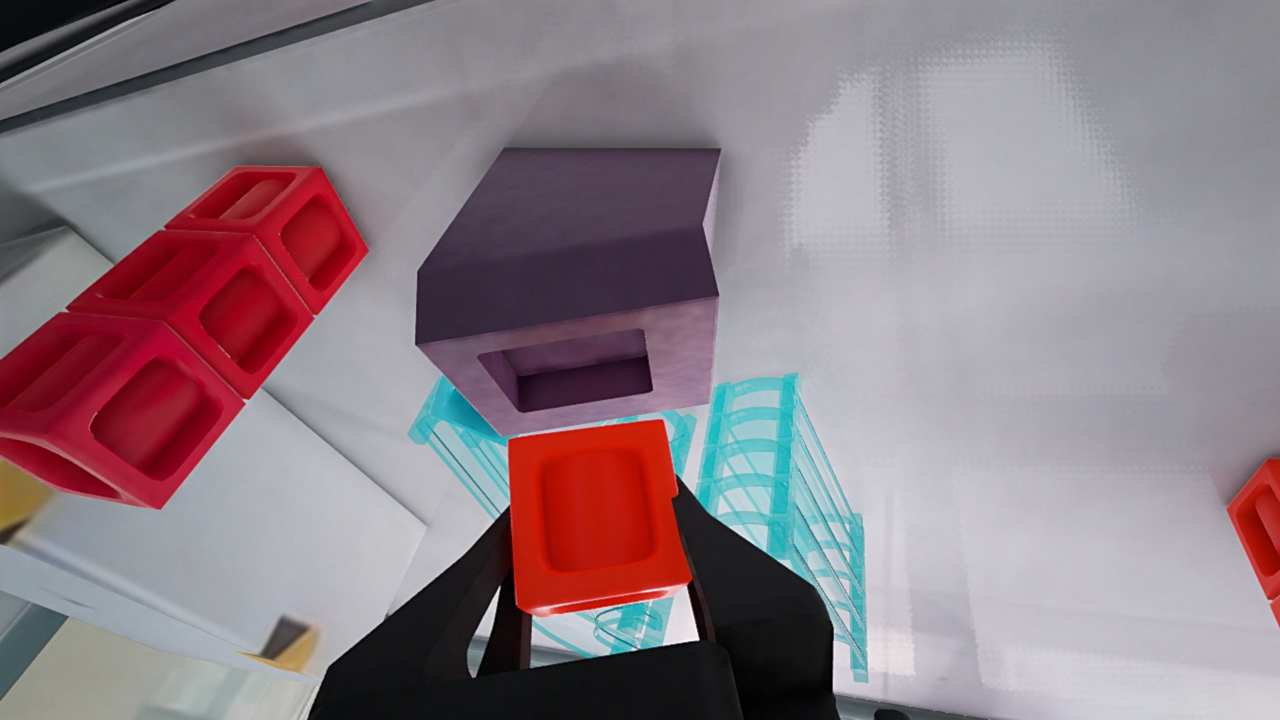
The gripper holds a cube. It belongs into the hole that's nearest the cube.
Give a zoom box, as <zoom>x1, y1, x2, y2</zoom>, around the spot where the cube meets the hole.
<zoom>390, 310, 770, 690</zoom>
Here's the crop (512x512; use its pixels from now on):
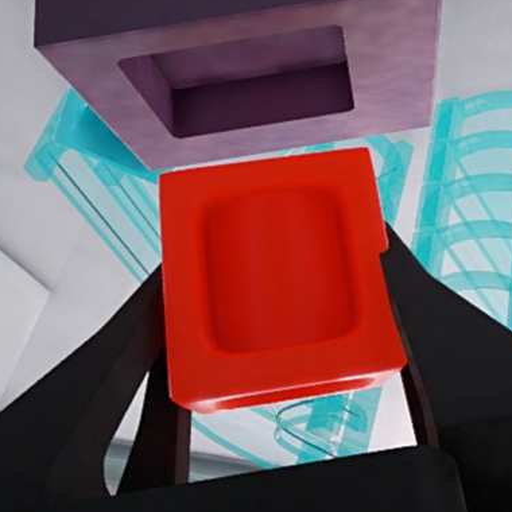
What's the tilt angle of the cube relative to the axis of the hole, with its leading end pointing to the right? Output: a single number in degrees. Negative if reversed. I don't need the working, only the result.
-1
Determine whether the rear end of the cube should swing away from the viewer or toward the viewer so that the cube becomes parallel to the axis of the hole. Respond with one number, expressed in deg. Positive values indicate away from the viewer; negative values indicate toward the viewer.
0
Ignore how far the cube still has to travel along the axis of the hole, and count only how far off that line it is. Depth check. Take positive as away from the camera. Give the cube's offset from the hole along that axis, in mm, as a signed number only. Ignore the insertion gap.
+2.4
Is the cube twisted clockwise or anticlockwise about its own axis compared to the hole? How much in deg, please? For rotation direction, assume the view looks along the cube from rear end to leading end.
Clockwise, 7°
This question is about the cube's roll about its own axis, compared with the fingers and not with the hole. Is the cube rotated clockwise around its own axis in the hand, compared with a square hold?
Yes
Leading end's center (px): (268, 188)
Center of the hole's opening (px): (248, 88)
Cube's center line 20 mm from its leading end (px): (278, 275)
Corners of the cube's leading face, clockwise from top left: (155, 169), (370, 142), (356, 203), (183, 226)
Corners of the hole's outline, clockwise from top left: (113, 60), (341, 22), (355, 110), (174, 139)
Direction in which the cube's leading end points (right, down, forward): [-0.15, -0.89, 0.43]
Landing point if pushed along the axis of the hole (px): (257, 91)
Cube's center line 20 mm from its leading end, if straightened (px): (277, 276)
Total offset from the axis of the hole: 3.2 mm
